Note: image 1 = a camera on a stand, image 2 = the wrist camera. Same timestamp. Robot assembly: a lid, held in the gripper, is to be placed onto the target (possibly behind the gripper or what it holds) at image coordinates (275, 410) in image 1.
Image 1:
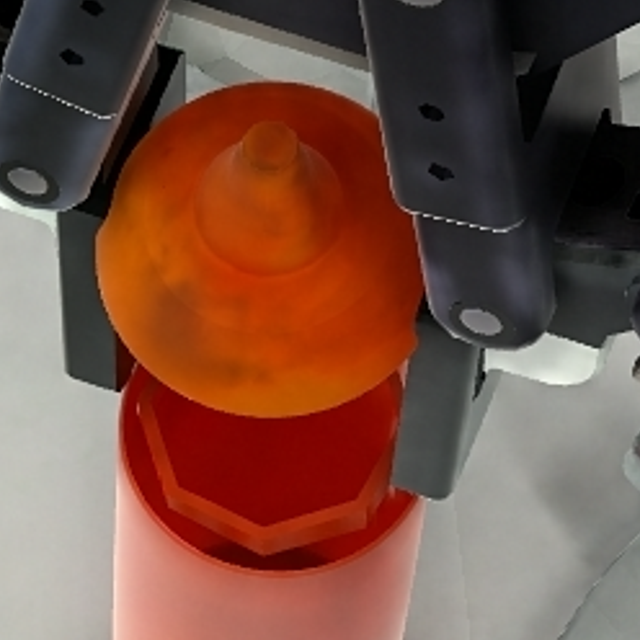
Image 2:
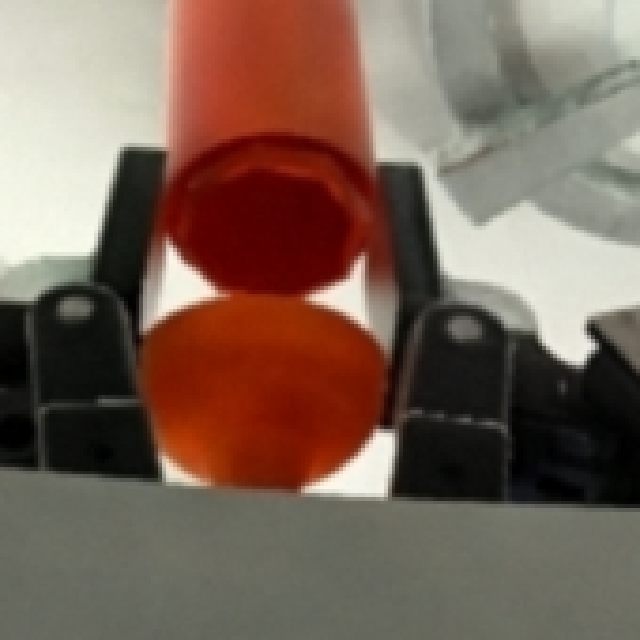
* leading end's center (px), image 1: (272, 252)
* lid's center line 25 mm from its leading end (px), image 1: (259, 157)
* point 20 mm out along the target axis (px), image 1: (269, 333)
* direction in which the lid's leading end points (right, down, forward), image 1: [0.09, 0.29, 0.95]
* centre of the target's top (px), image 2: (270, 235)
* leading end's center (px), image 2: (259, 378)
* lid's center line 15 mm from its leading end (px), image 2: (255, 468)
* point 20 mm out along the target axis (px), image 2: (265, 327)
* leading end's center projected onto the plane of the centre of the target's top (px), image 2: (269, 220)
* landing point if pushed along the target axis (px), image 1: (281, 383)
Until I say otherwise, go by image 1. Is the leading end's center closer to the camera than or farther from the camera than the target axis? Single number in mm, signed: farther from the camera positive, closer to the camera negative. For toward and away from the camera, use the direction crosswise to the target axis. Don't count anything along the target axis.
3
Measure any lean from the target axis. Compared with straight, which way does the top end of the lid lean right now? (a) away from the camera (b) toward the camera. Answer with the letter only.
b
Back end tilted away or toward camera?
toward
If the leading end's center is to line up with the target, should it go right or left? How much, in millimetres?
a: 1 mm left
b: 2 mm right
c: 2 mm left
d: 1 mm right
a
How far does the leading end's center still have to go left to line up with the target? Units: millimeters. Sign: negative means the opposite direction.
1
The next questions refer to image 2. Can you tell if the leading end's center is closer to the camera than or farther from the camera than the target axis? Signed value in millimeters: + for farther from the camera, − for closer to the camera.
-3
